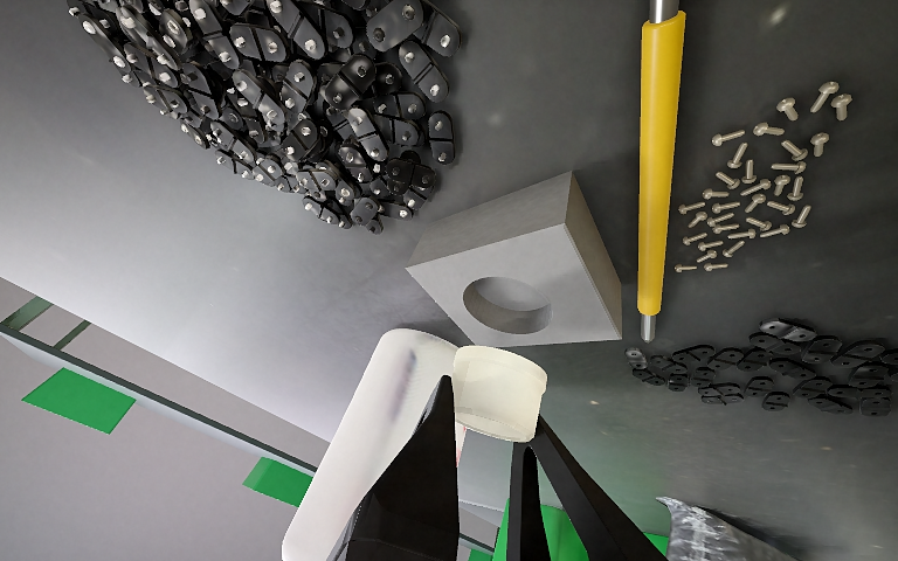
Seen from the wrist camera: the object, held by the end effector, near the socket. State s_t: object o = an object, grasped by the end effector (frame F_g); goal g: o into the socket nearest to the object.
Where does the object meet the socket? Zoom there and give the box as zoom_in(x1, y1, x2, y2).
zoom_in(420, 230, 650, 460)
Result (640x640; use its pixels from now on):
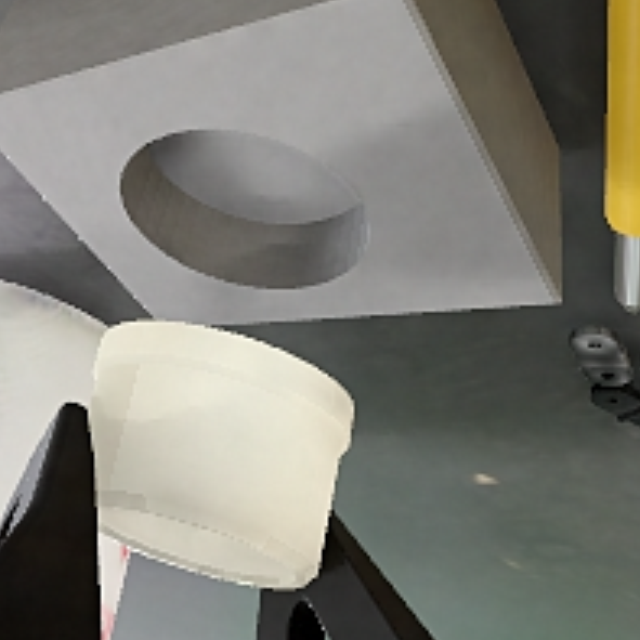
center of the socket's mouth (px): (240, 216)
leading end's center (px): (224, 376)
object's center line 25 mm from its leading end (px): (188, 542)
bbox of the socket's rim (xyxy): [120, 129, 369, 289]
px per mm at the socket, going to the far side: 3.4
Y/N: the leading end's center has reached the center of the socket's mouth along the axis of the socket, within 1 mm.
no
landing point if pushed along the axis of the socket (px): (258, 228)
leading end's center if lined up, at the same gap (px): (203, 364)
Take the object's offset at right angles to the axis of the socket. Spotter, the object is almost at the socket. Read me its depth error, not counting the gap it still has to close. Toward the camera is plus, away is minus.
-2.2 mm
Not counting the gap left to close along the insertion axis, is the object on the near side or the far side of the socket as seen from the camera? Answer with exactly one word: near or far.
far
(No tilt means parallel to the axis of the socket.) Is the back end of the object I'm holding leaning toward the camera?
No.
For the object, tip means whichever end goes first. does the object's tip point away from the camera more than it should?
no
